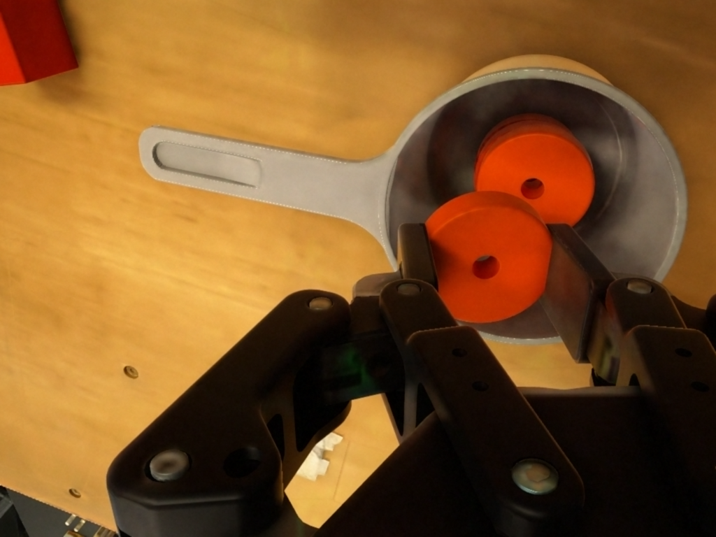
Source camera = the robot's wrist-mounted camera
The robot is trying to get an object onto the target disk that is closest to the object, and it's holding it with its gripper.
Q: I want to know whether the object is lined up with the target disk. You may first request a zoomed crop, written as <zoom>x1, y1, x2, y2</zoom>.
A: <zoom>326, 50, 716, 440</zoom>
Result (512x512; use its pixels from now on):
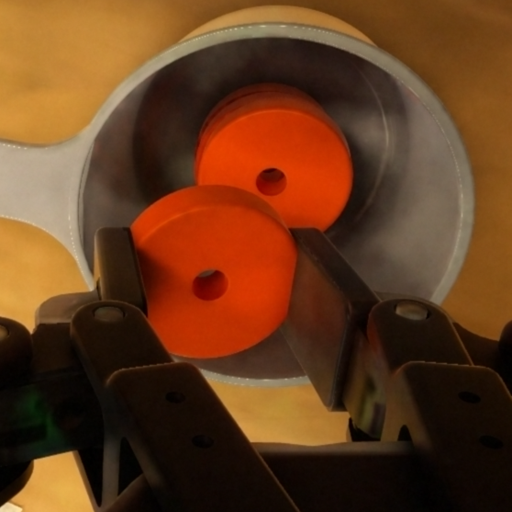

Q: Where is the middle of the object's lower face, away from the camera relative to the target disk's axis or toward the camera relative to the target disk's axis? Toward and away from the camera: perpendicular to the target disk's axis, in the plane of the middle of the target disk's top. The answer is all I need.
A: away

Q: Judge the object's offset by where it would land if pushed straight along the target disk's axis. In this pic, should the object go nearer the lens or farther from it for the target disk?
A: Nearer

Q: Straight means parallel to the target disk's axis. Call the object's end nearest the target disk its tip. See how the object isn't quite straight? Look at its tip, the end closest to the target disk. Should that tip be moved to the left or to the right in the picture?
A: Right

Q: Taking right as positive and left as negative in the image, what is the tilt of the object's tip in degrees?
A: -15°

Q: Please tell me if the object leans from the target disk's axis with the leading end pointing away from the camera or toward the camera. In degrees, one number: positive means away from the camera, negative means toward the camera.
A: -2
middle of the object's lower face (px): [203, 262]
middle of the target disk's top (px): [273, 181]
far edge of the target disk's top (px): [262, 249]
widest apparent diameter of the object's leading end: 176 px
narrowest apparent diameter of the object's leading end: 147 px
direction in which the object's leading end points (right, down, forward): [0.00, -0.52, 0.85]
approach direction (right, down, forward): [0.26, -0.46, 0.85]
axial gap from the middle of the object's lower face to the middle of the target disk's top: 38.1 mm
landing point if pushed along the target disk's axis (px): [217, 196]
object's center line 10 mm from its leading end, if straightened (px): [198, 283]
